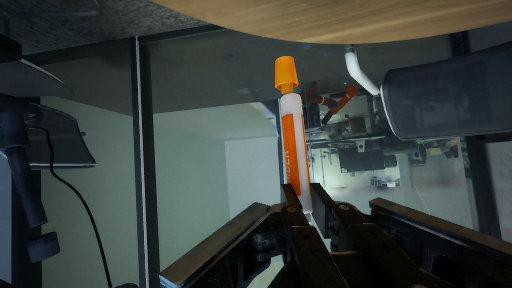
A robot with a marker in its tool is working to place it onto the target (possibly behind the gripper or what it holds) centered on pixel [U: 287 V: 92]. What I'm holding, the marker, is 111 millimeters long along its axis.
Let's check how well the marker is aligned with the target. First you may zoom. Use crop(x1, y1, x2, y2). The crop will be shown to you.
crop(250, 60, 350, 160)
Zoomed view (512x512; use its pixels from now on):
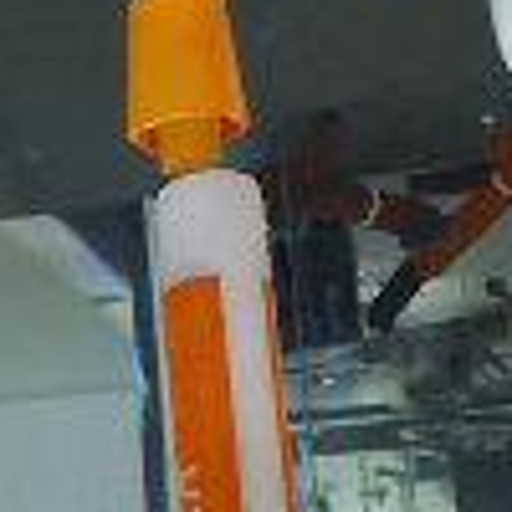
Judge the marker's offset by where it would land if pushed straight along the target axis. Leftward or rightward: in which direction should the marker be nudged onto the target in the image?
Leftward
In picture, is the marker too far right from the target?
Yes
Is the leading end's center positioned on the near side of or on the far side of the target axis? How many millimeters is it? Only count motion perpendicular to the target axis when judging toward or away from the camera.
Can't tell exactly from this view: probably between 7.0 mm to the near side and 5.0 mm to the far side. I'd look again from closer, or from another side.
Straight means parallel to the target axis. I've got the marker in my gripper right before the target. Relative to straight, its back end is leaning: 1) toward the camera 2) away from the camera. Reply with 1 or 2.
1
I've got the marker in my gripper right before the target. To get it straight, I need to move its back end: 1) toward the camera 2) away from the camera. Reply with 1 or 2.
2
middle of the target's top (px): (191, 167)
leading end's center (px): (207, 195)
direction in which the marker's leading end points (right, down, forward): [-0.05, -0.96, 0.28]
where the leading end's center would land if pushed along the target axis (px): (204, 165)
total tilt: 12°
